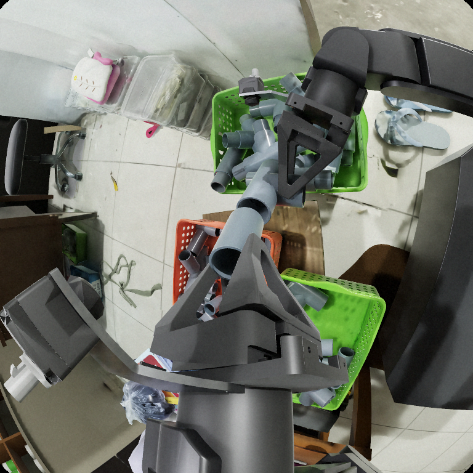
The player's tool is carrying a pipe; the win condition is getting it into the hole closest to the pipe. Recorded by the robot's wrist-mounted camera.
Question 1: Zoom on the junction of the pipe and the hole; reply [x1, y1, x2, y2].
[150, 150, 320, 320]
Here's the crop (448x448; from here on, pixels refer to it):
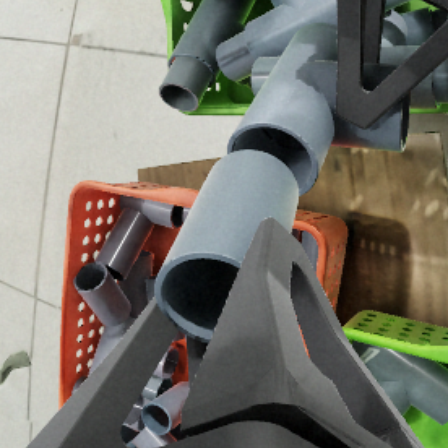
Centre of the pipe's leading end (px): (252, 191)
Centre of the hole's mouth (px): (271, 162)
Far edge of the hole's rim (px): (257, 189)
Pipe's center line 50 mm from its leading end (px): (218, 286)
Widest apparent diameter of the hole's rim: 84 px
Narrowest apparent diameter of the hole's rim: 62 px
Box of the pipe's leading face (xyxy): [207, 149, 298, 231]
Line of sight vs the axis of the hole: 41 degrees
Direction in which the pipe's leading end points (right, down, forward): [0.21, -0.54, 0.82]
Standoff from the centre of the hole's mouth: 37 mm
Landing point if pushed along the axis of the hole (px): (284, 129)
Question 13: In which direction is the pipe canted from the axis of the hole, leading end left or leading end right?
Left
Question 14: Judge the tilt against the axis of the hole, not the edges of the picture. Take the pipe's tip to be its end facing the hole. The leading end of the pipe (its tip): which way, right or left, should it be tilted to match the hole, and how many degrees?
Right, 4°
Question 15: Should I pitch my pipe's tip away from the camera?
No.
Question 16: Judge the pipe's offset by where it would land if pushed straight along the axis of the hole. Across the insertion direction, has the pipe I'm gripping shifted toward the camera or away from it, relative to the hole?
It has shifted toward the camera.
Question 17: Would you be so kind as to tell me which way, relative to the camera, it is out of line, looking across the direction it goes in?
Toward the camera
